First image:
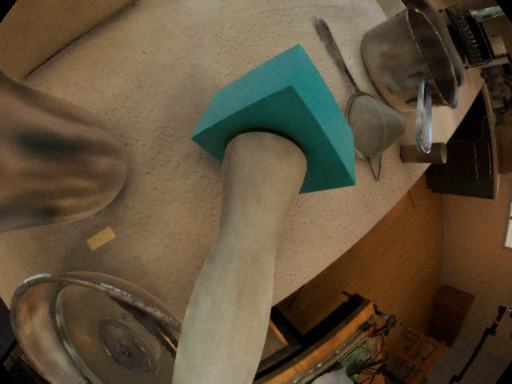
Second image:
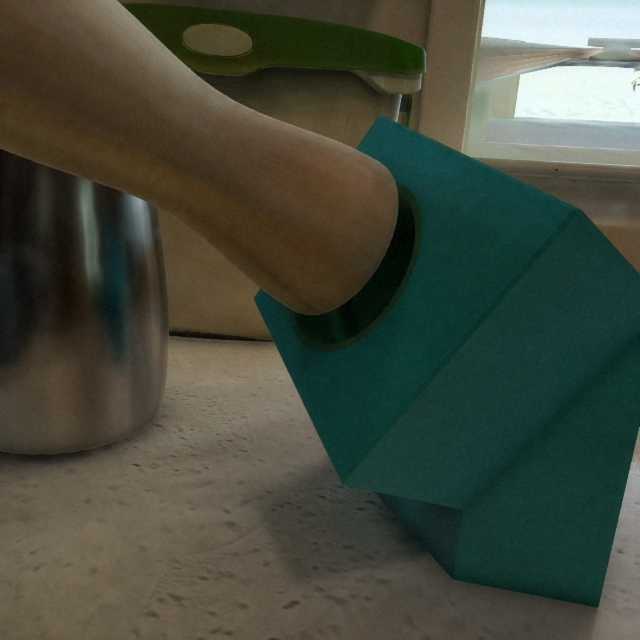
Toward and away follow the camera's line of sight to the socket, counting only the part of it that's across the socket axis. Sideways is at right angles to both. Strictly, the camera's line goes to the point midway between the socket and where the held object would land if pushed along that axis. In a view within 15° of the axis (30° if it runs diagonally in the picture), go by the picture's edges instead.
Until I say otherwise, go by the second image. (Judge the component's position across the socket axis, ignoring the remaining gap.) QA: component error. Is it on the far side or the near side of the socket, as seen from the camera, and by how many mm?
Far side, 2 mm
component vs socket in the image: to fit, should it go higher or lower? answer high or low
low
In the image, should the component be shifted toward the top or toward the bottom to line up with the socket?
Toward the bottom
